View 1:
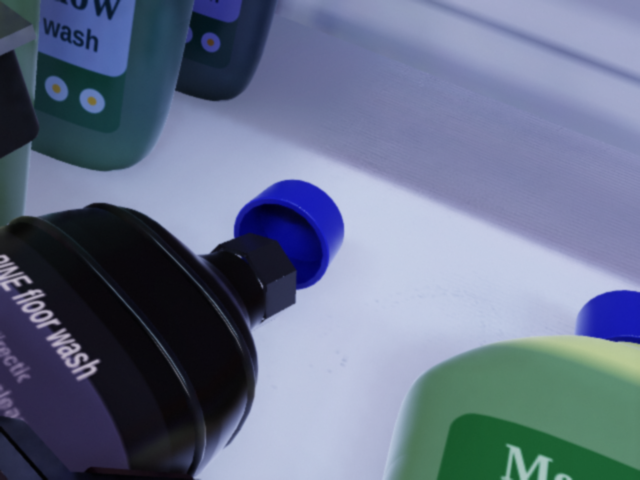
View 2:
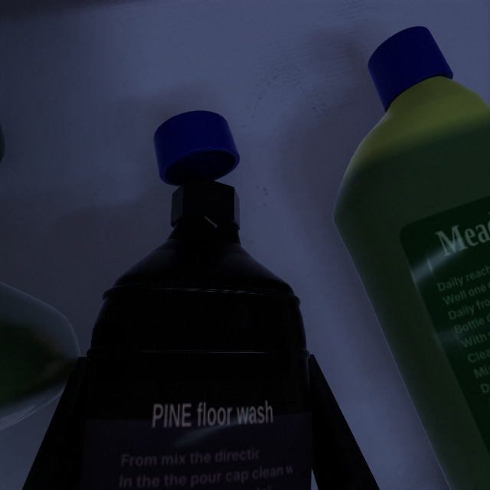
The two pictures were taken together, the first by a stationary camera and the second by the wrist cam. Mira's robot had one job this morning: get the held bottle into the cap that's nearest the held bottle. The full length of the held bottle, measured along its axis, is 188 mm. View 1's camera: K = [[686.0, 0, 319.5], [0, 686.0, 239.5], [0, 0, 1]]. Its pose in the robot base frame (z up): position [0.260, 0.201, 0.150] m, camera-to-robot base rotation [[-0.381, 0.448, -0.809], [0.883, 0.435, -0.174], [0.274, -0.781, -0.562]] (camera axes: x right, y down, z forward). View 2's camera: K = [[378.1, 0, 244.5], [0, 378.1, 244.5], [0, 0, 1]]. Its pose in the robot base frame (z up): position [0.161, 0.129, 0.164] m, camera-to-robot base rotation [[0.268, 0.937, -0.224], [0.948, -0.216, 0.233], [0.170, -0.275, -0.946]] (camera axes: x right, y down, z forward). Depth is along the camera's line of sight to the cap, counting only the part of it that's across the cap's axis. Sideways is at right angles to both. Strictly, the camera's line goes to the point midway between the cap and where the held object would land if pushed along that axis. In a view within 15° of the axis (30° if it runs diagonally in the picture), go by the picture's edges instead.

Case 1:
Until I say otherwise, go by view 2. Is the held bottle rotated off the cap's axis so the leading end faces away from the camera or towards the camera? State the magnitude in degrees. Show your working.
If it were straight, the held bottle would be seen about 70° from end-on
It's seen about 62° from end-on
Its back end leans 70 - 62 = 8° towards the camera, so its leading end points away from the camera
Answer: 8° away
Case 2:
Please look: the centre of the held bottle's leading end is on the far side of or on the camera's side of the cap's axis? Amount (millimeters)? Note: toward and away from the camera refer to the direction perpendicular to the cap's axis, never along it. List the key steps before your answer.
View 2: leading end at (206, 196), cap at (200, 169)
View 1: leading end at (263, 275), cap at (279, 245)
Let g be the gap along the axis, d the offset away from view 2's camera, and s the offset to the right in view 2
s ≈ -0.5 mm
In view 2 it looks 11.0 mm out along the axis: 0.91 g + 0.41 d = 11.0
In view 1 it looks 2.5 mm across the axis (right is positive): 0.5 d + 0.86 s = 2.5
Solving: g = 9.4 mm, d = 5.9 mm
Answer: 5.9 mm to the far side
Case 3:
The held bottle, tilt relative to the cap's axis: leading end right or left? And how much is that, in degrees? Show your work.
Leading end at (206, 196)
50 mm back along its center line: (203, 319)
If it were straight, that would be at (238, 316)
The difference has a component of 33.8 px left
At about 2.71 px/mm, that's 33.8 / 2.71 = 12.5 mm
Its back end leans asin(12.5 / 50) = 14° that way, so its leading end points right
Answer: 14° right
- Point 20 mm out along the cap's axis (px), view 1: (249, 278)
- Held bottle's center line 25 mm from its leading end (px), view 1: (203, 302)
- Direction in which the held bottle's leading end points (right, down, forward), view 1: [0.59, -0.26, 0.77]
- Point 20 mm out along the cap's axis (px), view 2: (212, 215)
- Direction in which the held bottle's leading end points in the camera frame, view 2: [-0.01, -0.94, 0.35]
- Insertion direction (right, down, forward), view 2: [-0.26, -0.94, 0.20]
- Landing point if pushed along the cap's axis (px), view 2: (200, 175)
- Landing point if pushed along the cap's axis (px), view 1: (276, 260)
